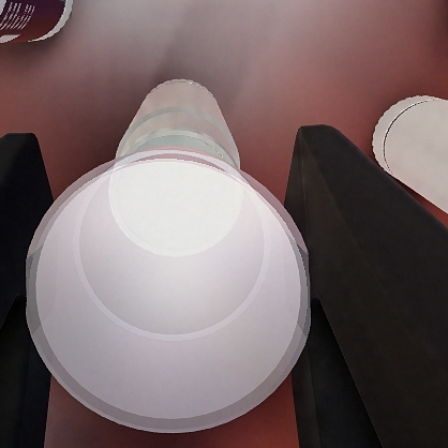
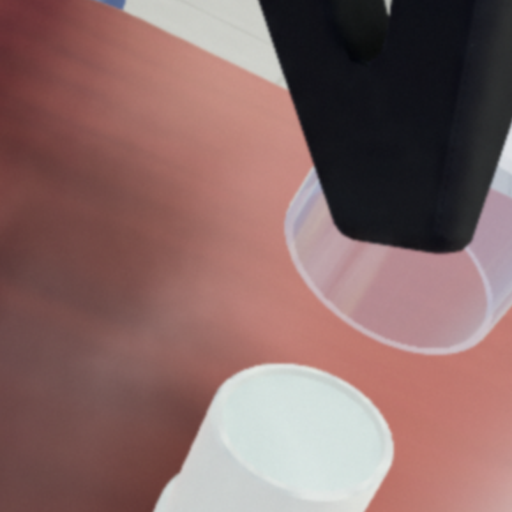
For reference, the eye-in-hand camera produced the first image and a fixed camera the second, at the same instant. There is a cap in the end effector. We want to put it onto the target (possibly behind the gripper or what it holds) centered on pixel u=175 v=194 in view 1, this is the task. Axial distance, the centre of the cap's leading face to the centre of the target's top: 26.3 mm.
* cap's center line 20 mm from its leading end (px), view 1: (165, 284)
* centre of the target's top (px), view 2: (307, 426)
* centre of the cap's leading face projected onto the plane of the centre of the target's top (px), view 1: (173, 192)
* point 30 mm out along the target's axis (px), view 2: (406, 235)
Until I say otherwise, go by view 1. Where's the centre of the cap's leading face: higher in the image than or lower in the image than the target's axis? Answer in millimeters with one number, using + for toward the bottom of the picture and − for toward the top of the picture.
-0.3
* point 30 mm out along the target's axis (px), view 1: (171, 258)
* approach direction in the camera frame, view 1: [0.12, -0.29, 0.95]
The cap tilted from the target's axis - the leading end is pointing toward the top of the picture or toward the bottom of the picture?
down
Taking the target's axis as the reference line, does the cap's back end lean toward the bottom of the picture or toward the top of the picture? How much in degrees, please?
up, 9 degrees
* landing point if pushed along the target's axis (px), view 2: (310, 427)
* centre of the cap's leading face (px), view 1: (170, 245)
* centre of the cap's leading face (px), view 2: (396, 263)
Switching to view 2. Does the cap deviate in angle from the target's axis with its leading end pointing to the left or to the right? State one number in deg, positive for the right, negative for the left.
-7
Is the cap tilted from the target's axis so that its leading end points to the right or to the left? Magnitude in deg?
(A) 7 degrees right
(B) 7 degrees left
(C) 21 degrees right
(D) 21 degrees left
B
